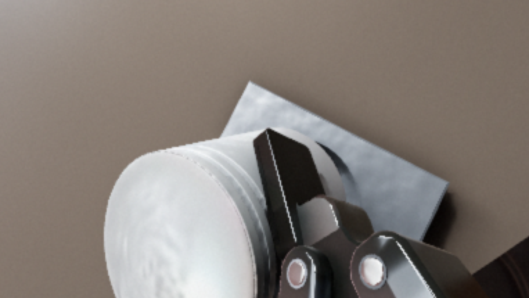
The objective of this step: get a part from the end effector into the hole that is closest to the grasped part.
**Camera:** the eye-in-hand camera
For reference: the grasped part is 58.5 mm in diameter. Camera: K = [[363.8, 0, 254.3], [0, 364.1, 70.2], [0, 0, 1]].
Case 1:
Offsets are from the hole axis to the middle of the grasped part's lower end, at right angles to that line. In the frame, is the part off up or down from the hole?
up

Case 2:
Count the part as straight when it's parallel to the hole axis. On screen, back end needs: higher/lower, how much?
Higher, 9°

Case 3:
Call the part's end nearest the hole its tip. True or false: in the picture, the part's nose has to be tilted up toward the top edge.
False

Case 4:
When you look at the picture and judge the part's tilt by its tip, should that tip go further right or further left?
The tip should go further left.

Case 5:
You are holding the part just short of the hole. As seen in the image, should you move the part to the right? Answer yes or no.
Yes

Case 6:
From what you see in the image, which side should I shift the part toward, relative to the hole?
The right
